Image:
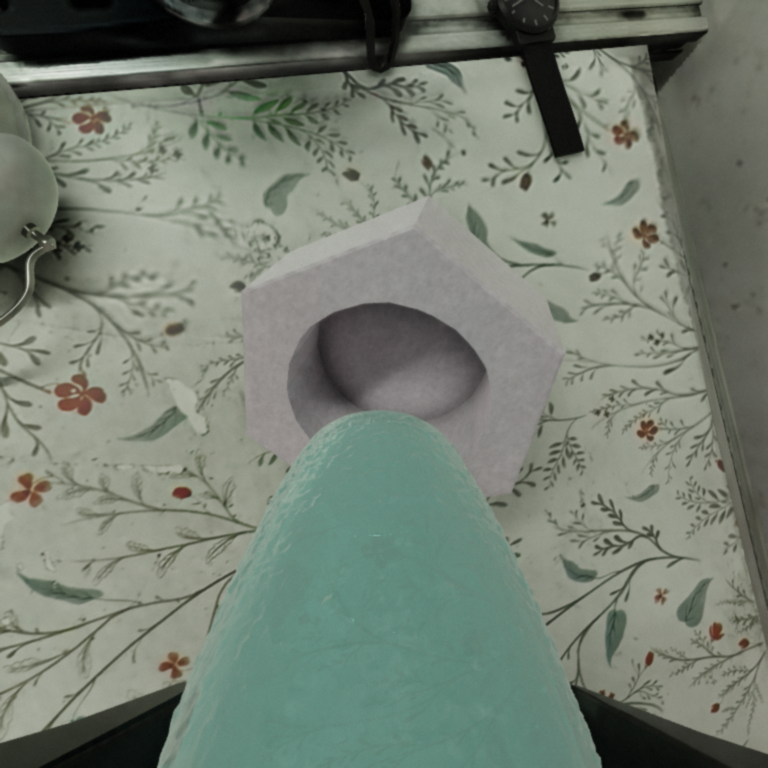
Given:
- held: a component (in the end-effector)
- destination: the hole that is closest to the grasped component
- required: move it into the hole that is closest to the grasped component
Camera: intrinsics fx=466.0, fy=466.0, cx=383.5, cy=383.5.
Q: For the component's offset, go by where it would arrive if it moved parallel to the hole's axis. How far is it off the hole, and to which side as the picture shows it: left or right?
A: 4.3 mm to the right
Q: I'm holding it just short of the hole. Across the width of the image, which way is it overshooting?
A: To the right.
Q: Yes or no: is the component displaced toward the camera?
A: No
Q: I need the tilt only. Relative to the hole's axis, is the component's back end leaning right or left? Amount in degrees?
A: Right, 10 deg
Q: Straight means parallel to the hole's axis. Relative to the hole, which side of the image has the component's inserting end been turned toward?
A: Left
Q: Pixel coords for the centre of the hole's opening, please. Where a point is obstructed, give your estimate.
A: (386, 400)
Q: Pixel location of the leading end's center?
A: (378, 473)
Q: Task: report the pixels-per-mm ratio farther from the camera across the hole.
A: 2.4
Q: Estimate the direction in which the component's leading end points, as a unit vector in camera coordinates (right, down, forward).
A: [-0.01, -0.52, 0.85]
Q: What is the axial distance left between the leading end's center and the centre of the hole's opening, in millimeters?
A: 15.9 mm
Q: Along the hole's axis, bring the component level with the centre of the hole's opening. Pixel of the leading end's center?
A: (386, 443)
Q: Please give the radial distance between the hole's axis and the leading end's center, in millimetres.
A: 18.4 mm
